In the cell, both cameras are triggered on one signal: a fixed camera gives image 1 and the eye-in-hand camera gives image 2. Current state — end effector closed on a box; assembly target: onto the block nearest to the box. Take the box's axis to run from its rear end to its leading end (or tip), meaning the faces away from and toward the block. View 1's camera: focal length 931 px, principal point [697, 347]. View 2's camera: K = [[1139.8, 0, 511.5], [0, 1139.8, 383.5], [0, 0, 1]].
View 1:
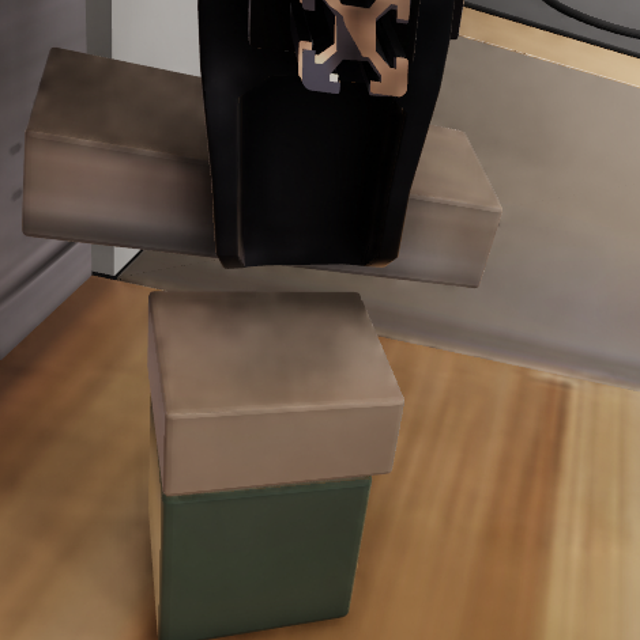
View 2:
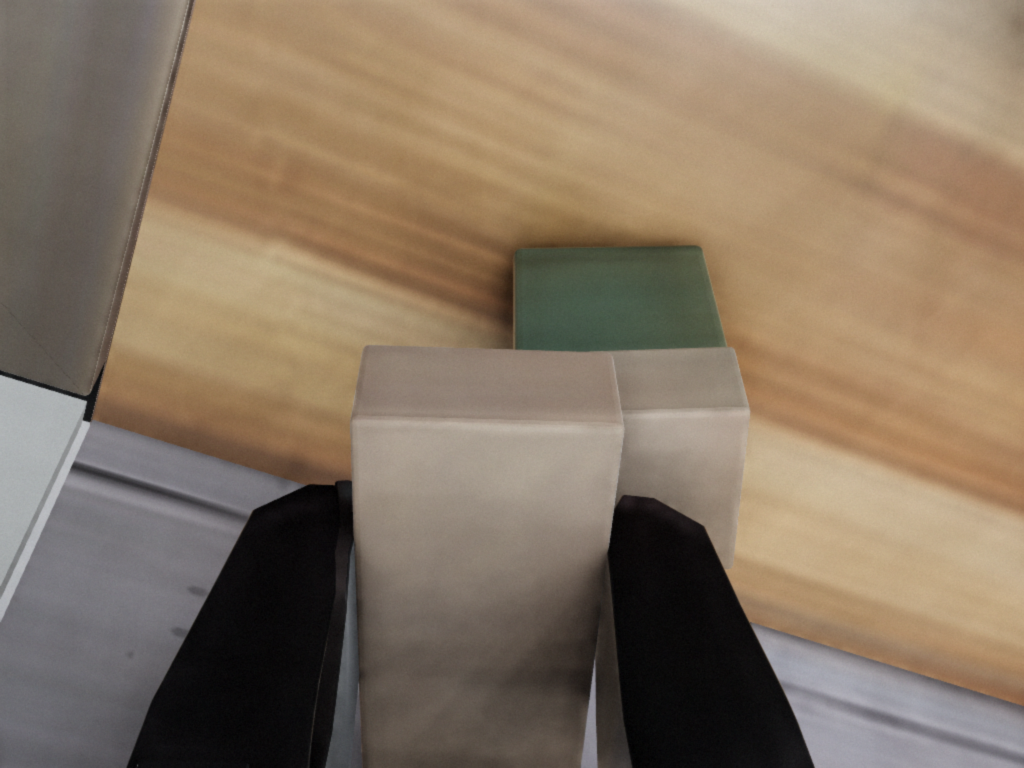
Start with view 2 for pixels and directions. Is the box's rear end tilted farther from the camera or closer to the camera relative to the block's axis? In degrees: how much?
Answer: 4 deg closer
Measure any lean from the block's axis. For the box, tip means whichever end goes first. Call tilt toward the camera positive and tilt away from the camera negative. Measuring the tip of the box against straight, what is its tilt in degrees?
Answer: -4°
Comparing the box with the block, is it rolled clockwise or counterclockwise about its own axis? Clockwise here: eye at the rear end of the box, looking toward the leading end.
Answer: Clockwise
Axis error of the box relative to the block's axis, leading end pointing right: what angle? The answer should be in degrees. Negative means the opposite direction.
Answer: -1
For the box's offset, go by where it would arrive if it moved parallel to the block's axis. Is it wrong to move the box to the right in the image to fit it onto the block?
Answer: No
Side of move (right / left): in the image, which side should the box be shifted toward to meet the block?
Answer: Right
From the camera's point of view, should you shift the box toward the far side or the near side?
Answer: The far side
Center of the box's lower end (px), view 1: [271, 218]
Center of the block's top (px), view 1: [276, 343]
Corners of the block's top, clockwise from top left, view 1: [146, 287], [361, 289], [408, 401], [162, 416]
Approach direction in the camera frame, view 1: [-0.30, 0.82, 0.49]
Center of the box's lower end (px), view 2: [479, 543]
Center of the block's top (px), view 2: [633, 498]
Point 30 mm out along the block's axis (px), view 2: [655, 682]
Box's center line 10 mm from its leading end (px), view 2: [478, 599]
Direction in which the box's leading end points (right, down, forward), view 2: [-0.02, -0.56, 0.83]
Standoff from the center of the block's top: 0.0091 m
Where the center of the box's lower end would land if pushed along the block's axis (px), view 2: [481, 493]
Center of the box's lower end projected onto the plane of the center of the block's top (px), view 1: [266, 269]
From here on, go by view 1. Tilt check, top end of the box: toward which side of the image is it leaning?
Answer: Right
